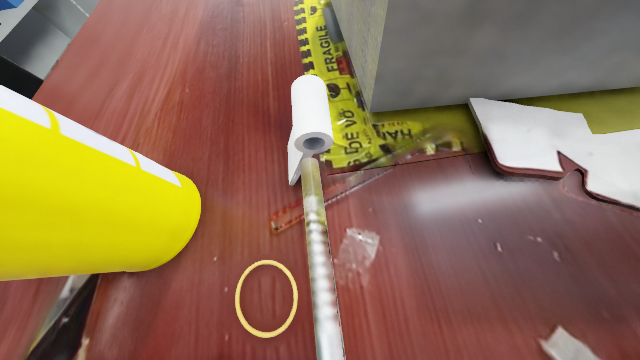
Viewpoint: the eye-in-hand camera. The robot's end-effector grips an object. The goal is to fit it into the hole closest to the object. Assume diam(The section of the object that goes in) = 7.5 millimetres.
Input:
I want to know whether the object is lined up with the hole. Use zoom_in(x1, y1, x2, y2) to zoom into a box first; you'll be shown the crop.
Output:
zoom_in(220, 120, 370, 270)
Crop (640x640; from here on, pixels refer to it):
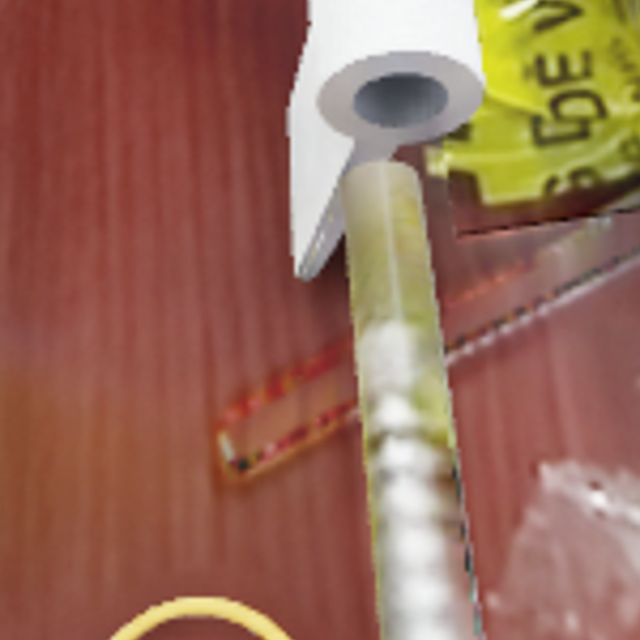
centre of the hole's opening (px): x=400, y=101
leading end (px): x=380, y=183
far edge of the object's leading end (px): x=382, y=203
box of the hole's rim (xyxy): [352, 73, 449, 127]
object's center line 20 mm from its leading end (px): x=404, y=382
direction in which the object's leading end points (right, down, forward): [-0.13, -0.87, 0.47]
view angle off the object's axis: 56 deg
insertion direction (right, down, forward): [-0.10, -0.92, 0.37]
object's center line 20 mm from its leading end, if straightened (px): x=397, y=390

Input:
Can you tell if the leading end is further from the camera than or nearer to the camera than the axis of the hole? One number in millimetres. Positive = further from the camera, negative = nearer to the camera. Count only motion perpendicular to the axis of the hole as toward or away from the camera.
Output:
-0.4

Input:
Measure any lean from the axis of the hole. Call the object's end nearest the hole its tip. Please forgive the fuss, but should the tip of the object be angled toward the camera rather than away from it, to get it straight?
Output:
Yes

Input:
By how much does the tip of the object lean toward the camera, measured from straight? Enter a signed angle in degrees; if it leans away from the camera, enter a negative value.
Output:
-6°

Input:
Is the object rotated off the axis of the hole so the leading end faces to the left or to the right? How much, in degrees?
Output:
2 deg left

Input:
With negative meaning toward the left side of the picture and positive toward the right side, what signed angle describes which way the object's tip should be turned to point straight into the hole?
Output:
+2°

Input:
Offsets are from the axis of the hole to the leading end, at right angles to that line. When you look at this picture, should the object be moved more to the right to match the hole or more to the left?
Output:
right

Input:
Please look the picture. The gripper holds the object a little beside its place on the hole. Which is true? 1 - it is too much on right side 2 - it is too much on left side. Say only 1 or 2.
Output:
2
